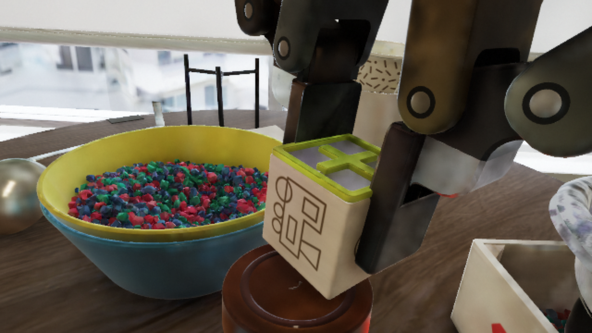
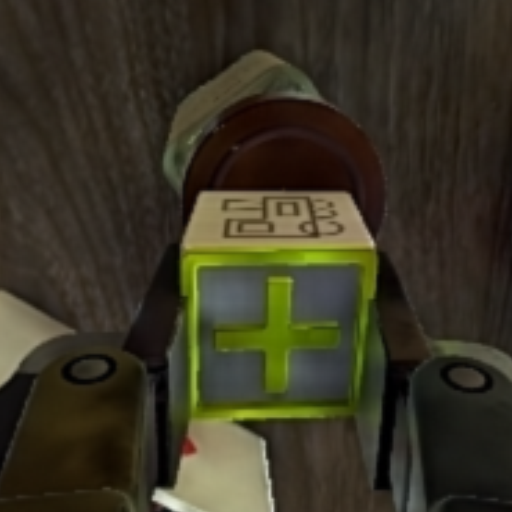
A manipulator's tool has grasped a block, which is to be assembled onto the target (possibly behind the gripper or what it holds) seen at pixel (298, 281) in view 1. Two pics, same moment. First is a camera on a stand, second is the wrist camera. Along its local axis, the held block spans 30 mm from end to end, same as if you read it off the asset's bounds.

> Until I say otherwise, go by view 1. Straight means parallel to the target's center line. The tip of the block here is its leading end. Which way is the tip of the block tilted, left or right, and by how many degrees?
Left, 4.4 degrees

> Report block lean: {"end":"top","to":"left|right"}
{"end":"top","to":"right"}

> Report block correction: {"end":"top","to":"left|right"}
{"end":"top","to":"left"}

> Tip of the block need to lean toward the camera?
Yes

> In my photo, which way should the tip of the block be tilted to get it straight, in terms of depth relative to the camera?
Toward the camera

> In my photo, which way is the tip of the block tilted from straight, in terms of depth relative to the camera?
Away from the camera

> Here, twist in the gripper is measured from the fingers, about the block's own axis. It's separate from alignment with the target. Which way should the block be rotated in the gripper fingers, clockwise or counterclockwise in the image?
Clockwise

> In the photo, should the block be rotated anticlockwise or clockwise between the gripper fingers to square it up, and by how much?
It should be rotated 1.6° clockwise between the fingers.

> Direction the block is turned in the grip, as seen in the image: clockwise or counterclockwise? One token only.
counterclockwise

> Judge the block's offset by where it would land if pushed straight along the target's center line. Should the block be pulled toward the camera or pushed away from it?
pulled

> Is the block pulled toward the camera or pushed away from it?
pushed

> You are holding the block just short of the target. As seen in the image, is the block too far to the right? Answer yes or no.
Yes

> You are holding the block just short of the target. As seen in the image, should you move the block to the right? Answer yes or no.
No
